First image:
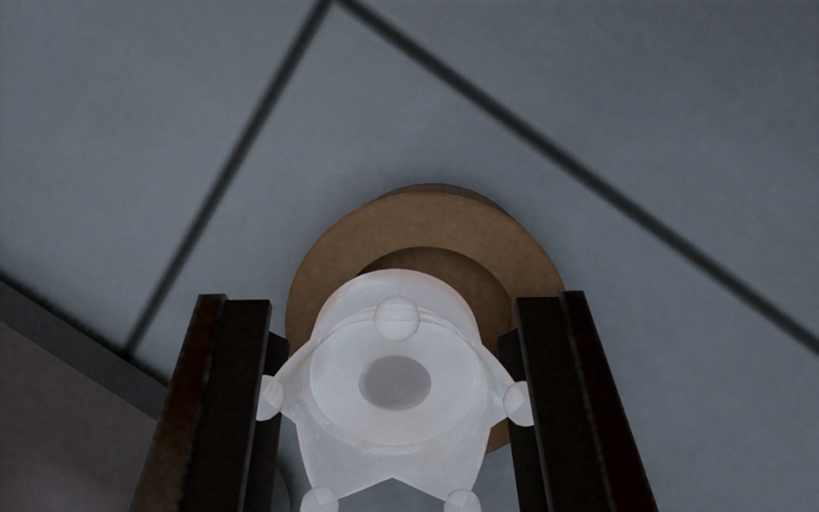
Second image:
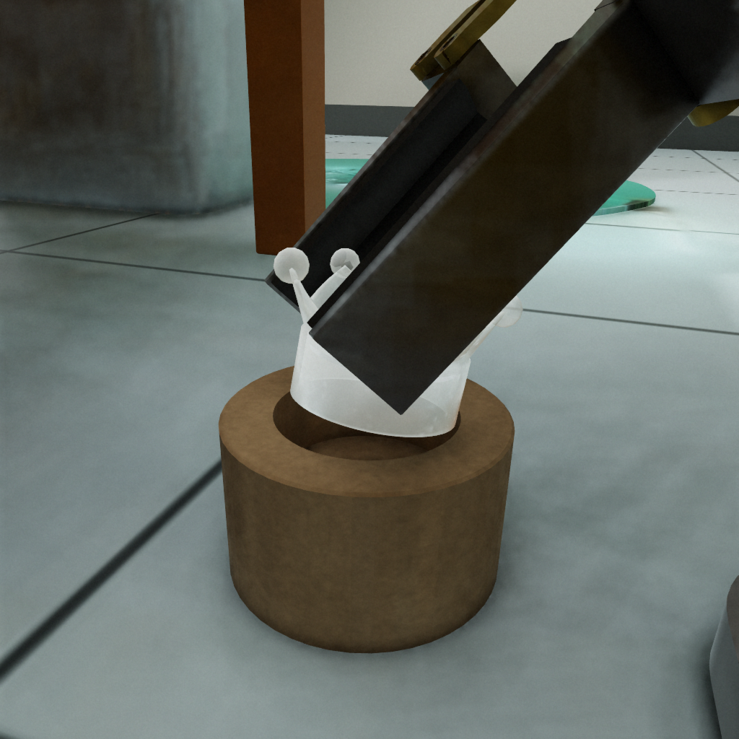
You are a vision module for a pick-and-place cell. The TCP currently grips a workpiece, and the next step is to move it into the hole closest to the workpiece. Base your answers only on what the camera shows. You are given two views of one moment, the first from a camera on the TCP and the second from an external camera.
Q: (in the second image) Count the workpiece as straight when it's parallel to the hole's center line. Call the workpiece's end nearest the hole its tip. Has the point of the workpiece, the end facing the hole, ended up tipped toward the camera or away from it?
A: Toward the camera

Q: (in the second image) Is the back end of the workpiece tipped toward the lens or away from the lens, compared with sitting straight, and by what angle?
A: Away from the lens, 8°

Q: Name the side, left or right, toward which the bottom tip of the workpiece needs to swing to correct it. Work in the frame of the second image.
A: right

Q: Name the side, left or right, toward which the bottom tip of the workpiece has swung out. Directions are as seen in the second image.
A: left

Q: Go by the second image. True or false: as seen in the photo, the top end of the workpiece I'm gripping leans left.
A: False

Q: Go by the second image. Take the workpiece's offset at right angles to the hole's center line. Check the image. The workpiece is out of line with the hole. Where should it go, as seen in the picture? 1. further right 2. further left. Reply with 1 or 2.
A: 2

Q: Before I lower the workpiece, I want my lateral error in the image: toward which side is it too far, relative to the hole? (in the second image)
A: The right.

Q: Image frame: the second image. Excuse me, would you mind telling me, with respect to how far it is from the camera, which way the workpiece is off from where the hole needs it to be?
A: Too near the camera

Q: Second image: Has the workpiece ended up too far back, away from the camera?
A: No

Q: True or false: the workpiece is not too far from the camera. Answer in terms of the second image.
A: True
